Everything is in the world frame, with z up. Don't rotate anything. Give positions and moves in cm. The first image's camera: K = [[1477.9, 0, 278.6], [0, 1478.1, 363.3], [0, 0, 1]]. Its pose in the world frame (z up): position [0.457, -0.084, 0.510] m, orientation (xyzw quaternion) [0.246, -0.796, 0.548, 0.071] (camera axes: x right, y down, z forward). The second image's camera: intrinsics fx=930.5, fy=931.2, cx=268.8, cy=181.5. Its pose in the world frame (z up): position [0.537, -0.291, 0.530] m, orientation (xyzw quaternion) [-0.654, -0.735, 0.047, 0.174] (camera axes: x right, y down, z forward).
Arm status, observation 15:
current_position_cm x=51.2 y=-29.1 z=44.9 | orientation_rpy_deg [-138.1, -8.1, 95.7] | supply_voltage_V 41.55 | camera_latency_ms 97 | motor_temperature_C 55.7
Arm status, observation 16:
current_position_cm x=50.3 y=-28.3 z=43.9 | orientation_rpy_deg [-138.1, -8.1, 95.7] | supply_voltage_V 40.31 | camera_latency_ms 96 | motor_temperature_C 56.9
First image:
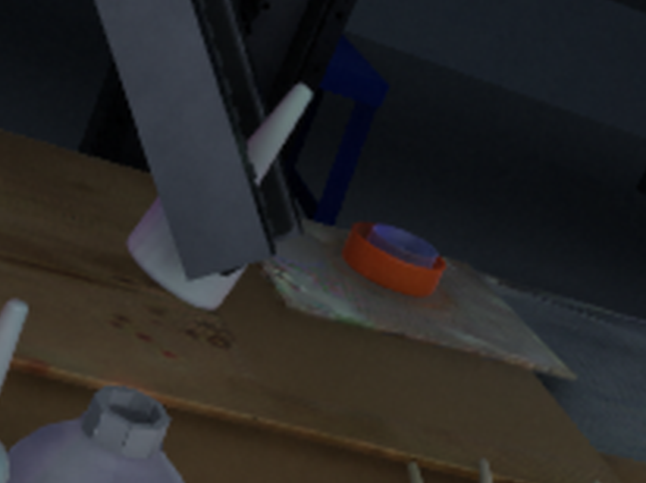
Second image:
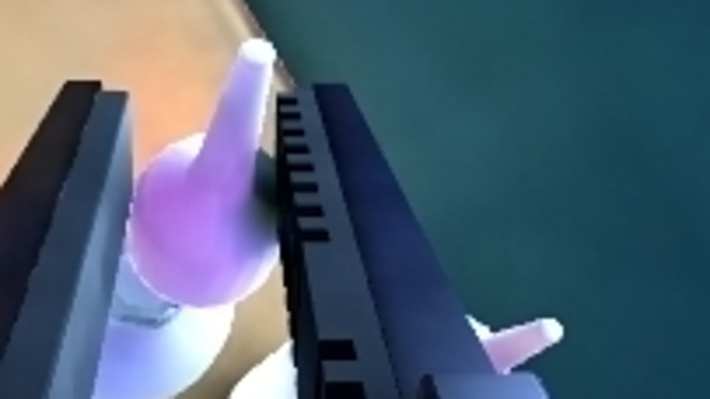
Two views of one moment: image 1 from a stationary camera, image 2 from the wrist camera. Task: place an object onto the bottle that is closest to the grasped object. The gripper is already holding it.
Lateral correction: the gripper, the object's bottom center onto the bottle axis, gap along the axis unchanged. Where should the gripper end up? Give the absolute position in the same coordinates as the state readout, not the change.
x=50.2 y=-28.8 z=43.9
